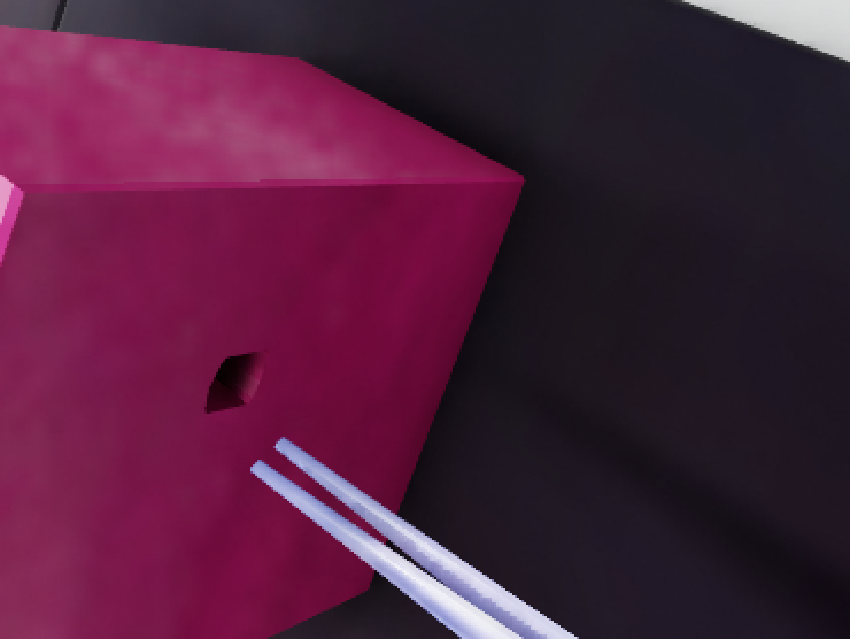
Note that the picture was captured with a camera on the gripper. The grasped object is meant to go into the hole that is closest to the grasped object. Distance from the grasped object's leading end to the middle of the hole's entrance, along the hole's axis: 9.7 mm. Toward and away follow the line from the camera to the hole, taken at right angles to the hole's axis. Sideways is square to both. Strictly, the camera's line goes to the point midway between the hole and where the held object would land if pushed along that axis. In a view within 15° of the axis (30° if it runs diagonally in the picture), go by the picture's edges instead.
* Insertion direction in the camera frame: [-0.75, -0.34, 0.56]
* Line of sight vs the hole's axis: 58.0°
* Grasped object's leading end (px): [266, 454]
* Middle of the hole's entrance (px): [236, 381]
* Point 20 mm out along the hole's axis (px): [387, 497]

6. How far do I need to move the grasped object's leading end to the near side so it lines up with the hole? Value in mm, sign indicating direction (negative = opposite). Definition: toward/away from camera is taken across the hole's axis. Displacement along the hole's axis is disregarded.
-4.0

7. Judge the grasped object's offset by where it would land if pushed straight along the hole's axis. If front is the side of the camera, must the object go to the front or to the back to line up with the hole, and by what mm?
To the back, 4.0 mm.

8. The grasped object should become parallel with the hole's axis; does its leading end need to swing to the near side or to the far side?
Far side

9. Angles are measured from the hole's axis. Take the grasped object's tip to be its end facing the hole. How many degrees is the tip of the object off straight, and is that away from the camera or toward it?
9.6°, toward the camera
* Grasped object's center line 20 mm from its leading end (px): [448, 590]
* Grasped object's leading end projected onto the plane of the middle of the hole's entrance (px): [196, 398]
